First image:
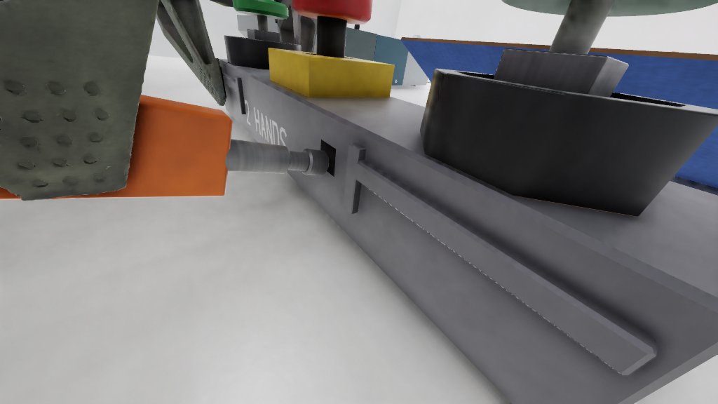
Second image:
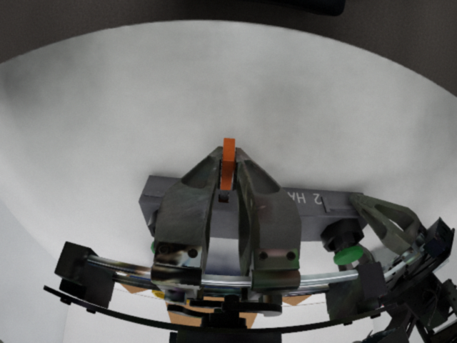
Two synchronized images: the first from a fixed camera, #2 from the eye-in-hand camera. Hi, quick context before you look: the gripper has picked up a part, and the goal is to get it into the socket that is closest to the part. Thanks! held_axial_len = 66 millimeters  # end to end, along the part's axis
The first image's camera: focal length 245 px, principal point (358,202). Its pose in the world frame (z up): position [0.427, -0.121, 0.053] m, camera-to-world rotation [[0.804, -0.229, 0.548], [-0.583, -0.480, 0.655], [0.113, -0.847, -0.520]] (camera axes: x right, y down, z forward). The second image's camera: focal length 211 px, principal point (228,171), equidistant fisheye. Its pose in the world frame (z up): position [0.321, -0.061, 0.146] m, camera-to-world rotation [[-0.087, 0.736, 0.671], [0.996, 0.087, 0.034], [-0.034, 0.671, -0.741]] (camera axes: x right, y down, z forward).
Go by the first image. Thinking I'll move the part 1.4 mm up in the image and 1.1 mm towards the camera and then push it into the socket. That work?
No. Tilt the part's rear end 12 degrees down in the image and 7 degrees away from the camera, pivoting on its leading end. Then make that move, and slide it straight in.
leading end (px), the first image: (323,163)
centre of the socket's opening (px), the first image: (327,158)
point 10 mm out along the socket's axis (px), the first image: (298,162)
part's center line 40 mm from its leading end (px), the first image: (167,149)
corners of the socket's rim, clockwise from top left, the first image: (320,139), (336,148), (334,177), (320,165)
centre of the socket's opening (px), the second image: (223,198)
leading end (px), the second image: (224,196)
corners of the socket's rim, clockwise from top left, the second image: (218,194), (229,195), (228,203), (218,202)
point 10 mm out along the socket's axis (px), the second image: (224,191)
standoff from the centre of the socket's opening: 1.4 mm
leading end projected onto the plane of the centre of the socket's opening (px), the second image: (224,197)
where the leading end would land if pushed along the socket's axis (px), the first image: (326,162)
